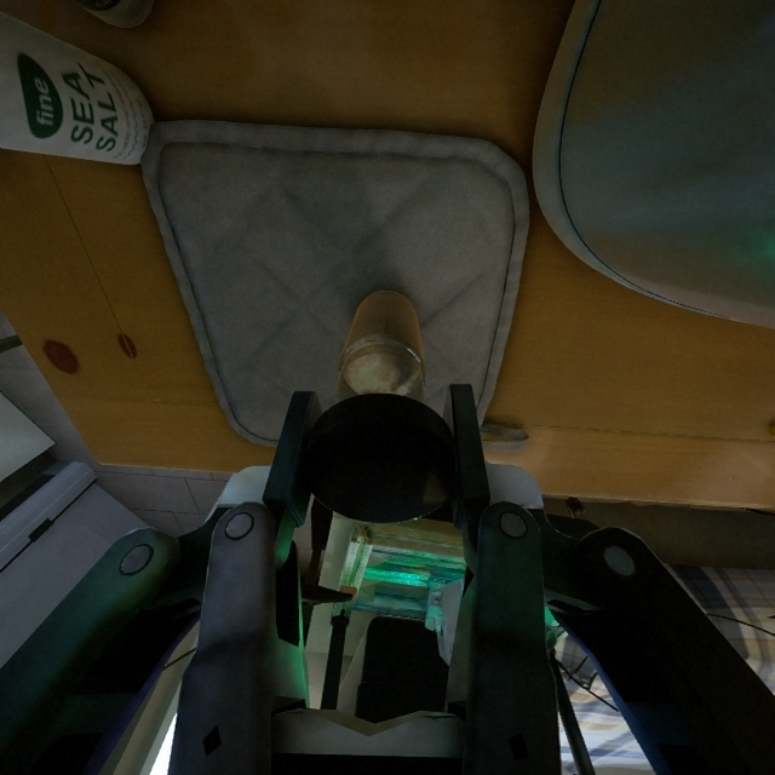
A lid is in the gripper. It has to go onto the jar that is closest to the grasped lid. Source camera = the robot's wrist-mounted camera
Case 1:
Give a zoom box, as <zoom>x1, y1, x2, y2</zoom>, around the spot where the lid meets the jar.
<zoom>290, 300, 560, 570</zoom>
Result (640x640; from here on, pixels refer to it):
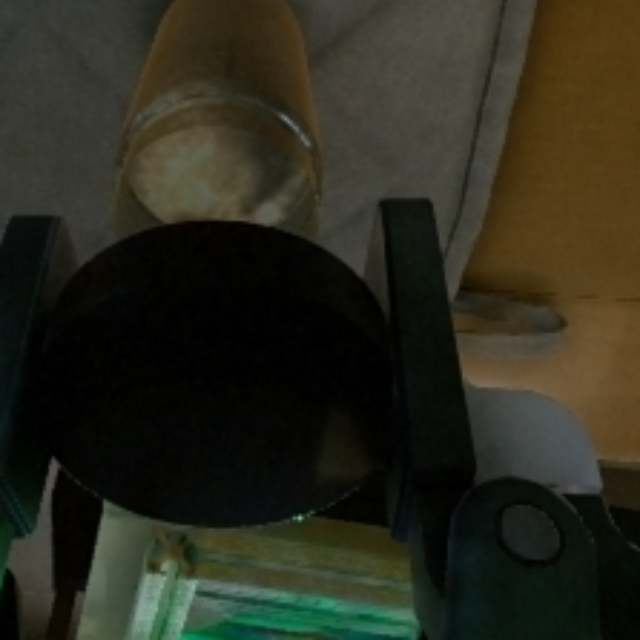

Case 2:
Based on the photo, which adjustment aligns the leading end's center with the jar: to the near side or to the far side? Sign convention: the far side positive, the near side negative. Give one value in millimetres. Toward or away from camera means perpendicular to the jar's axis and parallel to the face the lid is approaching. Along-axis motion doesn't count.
+2.3

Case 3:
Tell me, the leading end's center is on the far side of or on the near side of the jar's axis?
Near side

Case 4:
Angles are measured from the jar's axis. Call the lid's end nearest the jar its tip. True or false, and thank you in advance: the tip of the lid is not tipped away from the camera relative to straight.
True

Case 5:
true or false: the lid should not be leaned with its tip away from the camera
false

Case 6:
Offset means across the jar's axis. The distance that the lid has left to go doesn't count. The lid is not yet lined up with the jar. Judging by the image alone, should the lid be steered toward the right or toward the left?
Toward the left
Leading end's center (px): (218, 355)
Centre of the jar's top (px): (215, 221)
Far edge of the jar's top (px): (208, 302)
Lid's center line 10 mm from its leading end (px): (215, 418)
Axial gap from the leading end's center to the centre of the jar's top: 35.2 mm
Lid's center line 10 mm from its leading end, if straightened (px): (214, 415)
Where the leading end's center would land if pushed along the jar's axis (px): (229, 210)
